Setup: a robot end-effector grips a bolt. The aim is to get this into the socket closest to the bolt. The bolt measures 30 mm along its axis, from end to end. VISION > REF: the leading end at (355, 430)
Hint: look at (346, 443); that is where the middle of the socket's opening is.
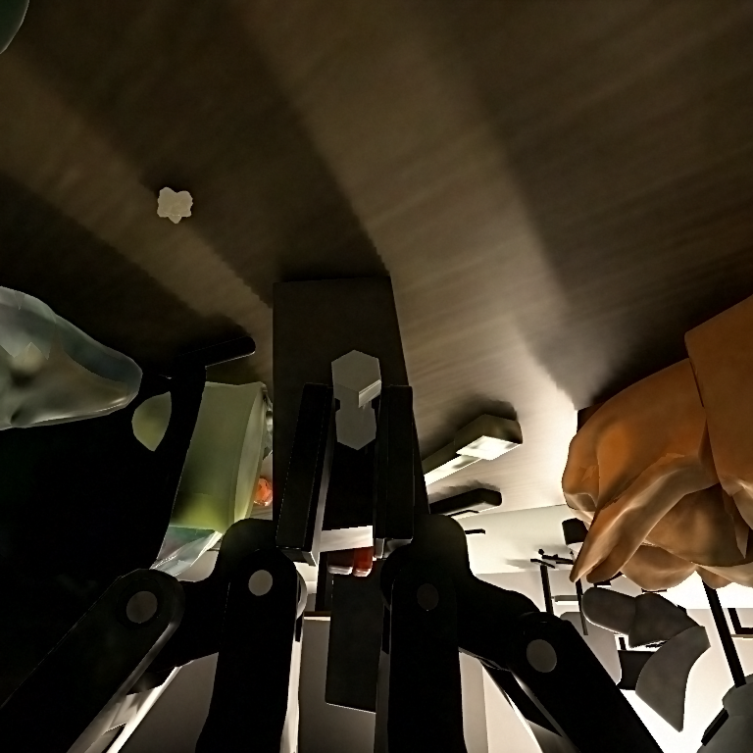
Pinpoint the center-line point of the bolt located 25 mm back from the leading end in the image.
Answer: (356, 382)

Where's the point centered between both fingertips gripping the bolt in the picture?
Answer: (356, 399)

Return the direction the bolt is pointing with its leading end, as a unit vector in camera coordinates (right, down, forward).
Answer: [-0.04, 0.54, 0.84]

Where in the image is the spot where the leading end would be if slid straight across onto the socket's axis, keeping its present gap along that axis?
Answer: (346, 441)

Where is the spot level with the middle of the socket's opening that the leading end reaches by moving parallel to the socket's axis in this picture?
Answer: (355, 432)

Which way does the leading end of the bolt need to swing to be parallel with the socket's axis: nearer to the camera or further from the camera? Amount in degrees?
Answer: Further, 2°

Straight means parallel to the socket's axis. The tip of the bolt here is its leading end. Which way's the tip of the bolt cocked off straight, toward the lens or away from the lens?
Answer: Toward

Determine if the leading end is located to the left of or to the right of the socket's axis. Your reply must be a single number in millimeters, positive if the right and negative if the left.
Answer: 2.6

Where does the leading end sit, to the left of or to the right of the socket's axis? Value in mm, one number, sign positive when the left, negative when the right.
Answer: -2.6

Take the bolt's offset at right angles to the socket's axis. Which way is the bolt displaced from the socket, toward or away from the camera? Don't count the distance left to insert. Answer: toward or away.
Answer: away
